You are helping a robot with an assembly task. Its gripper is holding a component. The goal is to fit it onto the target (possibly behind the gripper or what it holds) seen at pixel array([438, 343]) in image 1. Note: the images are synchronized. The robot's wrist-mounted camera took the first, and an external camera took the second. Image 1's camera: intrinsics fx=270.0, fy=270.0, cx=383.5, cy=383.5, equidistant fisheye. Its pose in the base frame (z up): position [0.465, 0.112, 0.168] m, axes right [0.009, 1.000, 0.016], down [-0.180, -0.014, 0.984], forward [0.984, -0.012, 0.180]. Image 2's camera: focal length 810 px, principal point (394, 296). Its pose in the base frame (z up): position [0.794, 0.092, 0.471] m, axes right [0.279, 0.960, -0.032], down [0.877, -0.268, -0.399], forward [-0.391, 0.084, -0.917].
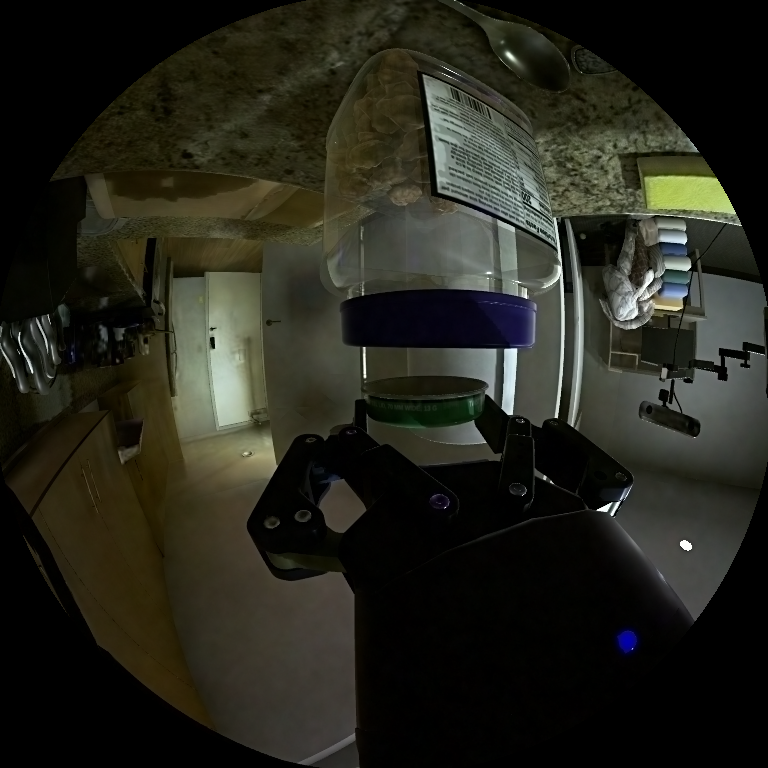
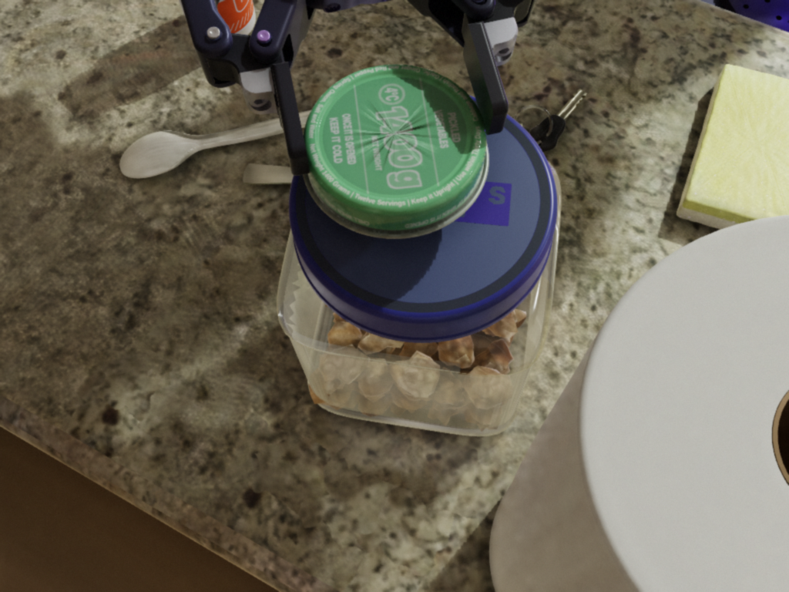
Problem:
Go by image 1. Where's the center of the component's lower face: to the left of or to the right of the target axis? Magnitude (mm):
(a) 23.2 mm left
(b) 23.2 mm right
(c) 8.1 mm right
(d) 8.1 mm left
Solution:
d

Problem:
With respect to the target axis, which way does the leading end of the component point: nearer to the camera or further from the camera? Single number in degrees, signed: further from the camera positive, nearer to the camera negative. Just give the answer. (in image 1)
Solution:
+1.5

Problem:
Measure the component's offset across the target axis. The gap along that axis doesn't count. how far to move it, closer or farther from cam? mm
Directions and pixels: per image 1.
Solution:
farther, 8.0 mm

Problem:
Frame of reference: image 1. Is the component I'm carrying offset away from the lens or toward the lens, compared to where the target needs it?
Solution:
It's offset toward the lens.

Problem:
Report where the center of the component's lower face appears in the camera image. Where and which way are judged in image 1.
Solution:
(424, 383)

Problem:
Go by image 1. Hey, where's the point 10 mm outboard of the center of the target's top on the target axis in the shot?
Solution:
(438, 360)

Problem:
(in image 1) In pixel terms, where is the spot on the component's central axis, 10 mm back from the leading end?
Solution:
(424, 400)

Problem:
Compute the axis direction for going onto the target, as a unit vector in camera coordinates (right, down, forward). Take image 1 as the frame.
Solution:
[-0.02, -0.98, -0.18]

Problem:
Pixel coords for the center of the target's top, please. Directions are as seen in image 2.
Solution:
(422, 195)

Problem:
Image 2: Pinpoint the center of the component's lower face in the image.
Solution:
(395, 158)

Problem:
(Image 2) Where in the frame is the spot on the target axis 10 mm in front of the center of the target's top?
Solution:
(422, 182)

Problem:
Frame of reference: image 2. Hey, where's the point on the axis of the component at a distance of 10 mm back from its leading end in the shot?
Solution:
(394, 143)

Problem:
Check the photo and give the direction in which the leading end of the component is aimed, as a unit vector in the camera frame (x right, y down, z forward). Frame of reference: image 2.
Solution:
[0.01, 0.43, 0.90]

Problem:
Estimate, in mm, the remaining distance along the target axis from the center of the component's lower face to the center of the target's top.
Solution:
22.9 mm

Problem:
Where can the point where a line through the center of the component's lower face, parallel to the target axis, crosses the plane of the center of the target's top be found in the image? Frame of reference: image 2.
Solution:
(396, 188)

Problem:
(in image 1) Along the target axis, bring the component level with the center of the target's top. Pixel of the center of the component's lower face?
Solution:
(424, 344)
